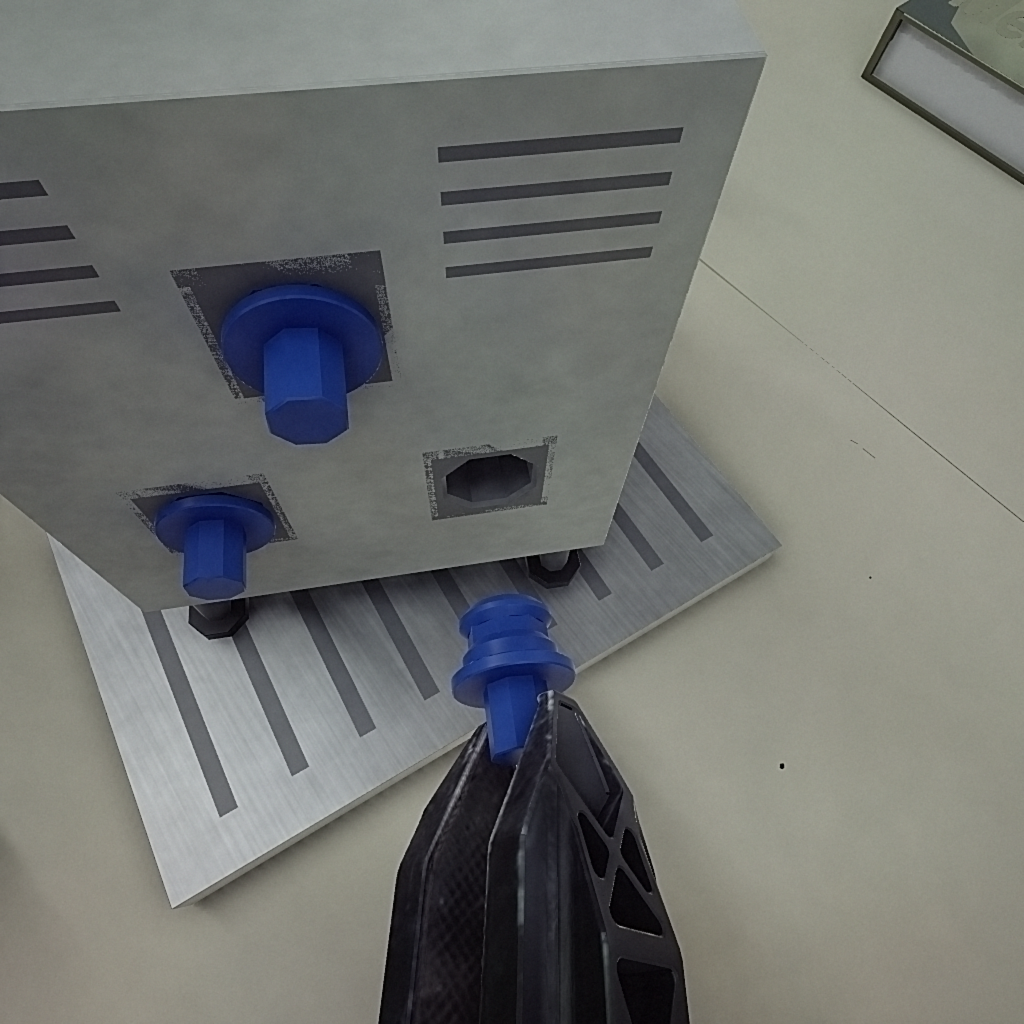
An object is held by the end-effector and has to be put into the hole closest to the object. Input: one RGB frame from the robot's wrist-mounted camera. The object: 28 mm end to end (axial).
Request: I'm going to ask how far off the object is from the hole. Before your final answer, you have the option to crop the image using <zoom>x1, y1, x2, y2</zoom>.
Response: <zoom>260, 380, 770, 890</zoom>
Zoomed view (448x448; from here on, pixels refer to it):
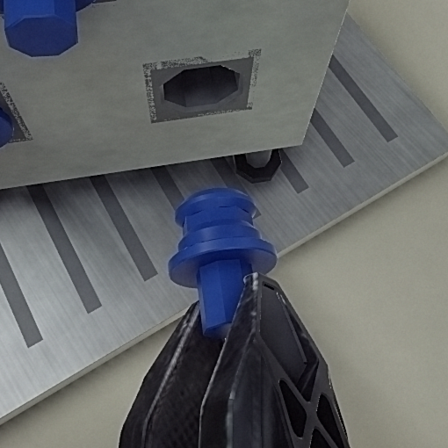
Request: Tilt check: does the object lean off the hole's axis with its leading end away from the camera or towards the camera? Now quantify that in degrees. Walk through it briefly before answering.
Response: If it were straight, the object would be seen about 70° from end-on
It's seen about 64° from end-on
Its rear end leans 70 - 64 = 6° towards the camera, so its leading end points away from the camera
Answer: away, 6°
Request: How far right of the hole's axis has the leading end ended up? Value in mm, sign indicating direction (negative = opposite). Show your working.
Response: Leading end at (213, 203), hole at (202, 89)
Gap along the axis ≈ 29.6 mm
Pushed straight in, it lands at (193, 89)
Its miss has a component of 8.1 px left
Scale that way ≈ 4.09 px/mm
Offset = 8.1 / 4.09 = 2.0 mm
Answer: -2.0
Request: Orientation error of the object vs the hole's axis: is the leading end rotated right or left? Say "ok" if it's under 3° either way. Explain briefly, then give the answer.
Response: Leading end at (213, 203)
20 mm back along its center line: (226, 291)
If it were straight, that would be at (230, 293)
The difference has a component of 2.9 px left
At about 4.86 px/mm, that's 2.9 / 4.86 = 0.6 mm
Its rear end leans asin(0.6 / 20) = 2° that way, so its leading end points right
Answer: ok
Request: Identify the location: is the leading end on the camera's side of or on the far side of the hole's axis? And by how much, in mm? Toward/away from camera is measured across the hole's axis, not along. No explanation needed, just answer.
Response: camera's side, 0.7 mm
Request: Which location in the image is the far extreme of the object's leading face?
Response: (216, 218)
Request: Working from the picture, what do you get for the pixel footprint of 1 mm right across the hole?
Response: 4.1
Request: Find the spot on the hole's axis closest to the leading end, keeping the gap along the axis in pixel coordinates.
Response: (222, 202)
